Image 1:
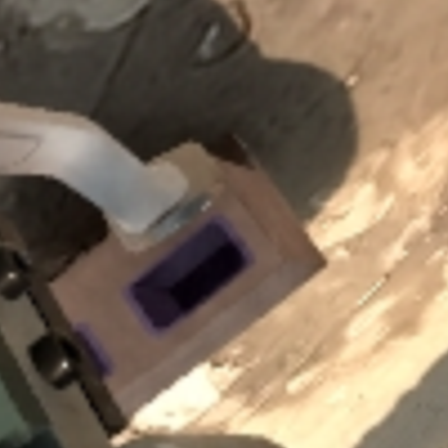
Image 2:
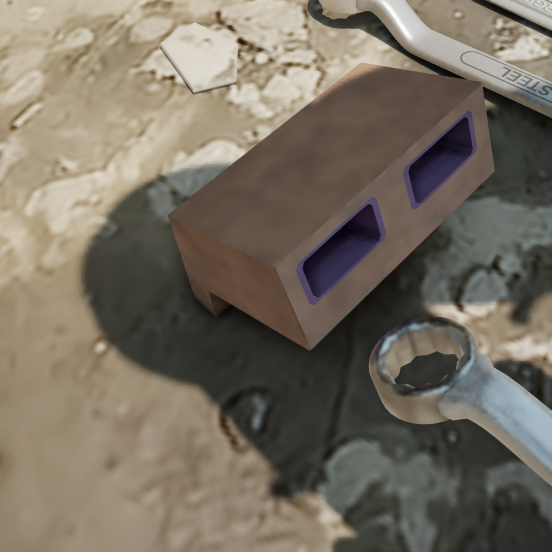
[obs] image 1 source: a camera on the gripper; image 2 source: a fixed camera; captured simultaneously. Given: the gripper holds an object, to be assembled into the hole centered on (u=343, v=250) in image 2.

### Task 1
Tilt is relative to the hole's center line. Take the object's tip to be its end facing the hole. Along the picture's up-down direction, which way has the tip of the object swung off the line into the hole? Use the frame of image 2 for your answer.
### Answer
Downward
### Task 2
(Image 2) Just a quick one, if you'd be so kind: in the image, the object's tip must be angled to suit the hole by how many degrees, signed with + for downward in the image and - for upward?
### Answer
-3°
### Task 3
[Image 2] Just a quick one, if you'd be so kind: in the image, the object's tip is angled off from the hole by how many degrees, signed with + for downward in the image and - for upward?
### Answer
+3°
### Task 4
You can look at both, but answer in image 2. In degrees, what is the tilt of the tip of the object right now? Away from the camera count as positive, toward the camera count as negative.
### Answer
+4°
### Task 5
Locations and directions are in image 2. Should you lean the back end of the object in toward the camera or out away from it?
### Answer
away
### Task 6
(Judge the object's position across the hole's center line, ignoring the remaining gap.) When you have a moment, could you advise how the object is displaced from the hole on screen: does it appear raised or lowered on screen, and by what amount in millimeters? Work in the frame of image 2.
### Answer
Lowered, 18.5 mm
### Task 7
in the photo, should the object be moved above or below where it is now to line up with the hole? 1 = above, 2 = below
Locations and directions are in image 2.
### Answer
1
